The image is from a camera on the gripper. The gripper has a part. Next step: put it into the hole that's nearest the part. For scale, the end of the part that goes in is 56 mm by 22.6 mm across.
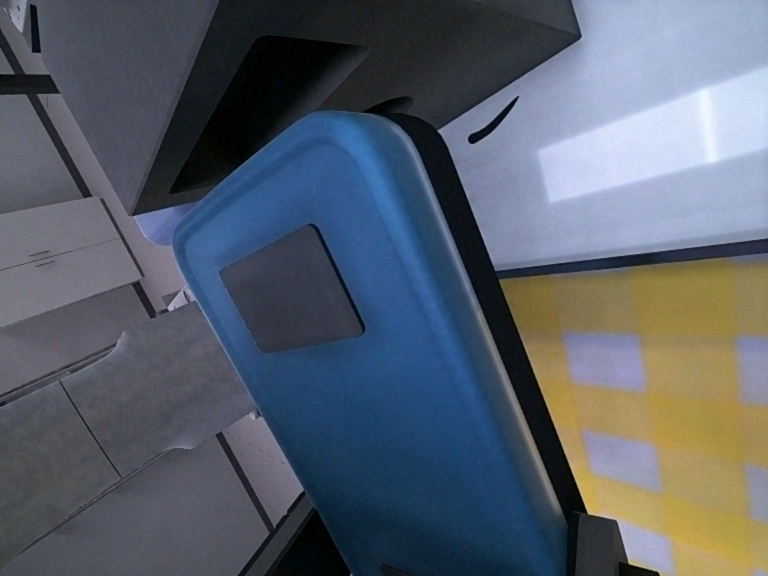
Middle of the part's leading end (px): (274, 169)
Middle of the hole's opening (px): (252, 134)
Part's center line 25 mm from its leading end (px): (333, 292)
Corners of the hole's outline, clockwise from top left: (257, 34), (376, 45), (250, 177), (166, 195)
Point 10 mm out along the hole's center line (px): (274, 179)
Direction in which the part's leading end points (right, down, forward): [-0.40, -0.90, -0.19]
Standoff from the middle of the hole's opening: 11 mm
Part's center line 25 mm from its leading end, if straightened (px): (332, 293)
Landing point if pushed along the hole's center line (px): (245, 109)

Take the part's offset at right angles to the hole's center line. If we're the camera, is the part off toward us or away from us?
toward us

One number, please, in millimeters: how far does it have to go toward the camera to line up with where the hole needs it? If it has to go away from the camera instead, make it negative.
-12 mm

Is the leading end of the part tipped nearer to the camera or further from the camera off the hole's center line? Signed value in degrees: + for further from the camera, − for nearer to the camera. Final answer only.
-1

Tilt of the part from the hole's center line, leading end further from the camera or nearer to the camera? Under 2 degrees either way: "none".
none

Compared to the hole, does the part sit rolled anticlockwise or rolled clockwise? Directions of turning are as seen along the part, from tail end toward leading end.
Clockwise

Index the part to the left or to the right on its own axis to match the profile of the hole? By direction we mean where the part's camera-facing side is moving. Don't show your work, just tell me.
Left

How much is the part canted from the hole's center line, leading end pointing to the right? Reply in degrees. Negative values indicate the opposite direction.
-1

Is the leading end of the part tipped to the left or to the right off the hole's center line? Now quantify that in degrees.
1 degree left
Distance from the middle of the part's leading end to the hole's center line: 12 mm
